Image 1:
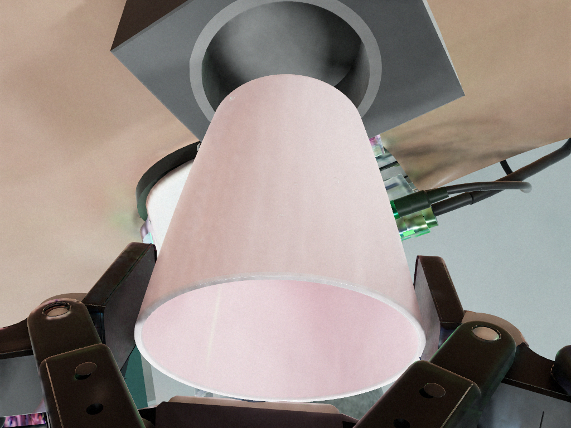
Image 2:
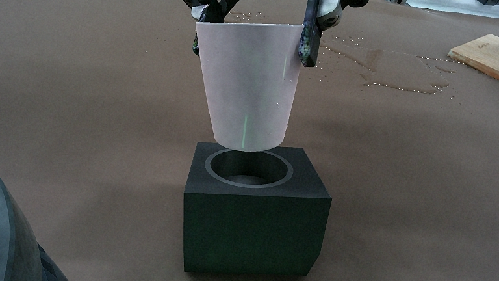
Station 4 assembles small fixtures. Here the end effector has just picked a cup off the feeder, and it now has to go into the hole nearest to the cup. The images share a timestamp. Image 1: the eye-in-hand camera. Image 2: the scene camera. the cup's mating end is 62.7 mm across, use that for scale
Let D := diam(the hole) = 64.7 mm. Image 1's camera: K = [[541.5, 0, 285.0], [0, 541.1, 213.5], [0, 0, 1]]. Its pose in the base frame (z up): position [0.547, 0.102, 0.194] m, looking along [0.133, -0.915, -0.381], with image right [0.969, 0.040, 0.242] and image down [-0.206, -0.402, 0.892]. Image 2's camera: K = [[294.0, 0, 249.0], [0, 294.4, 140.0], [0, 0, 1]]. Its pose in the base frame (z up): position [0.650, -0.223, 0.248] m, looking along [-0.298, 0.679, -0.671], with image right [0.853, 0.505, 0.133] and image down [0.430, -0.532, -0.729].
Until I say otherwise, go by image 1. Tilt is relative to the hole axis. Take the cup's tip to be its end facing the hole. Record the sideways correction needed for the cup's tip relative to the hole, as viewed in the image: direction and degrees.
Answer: Left, 3°

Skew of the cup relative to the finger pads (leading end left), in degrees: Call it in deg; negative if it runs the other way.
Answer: 2

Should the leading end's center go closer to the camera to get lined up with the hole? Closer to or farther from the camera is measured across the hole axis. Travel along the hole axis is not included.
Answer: Yes

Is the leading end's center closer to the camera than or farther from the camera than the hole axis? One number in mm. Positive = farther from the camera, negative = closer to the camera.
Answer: 4

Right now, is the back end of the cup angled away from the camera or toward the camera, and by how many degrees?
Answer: Away from the camera, 2 degrees

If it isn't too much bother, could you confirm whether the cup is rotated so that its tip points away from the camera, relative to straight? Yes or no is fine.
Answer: No
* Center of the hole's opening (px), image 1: (285, 80)
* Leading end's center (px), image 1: (287, 132)
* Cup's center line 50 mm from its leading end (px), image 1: (283, 245)
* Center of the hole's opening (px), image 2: (249, 165)
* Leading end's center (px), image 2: (249, 138)
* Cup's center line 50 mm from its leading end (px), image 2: (250, 74)
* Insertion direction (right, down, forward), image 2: [-0.08, 0.93, 0.36]
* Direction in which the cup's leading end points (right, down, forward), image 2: [-0.02, 0.93, 0.37]
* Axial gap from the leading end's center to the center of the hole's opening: 25 mm
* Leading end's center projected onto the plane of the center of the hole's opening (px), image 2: (246, 167)
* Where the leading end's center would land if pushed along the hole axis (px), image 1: (285, 90)
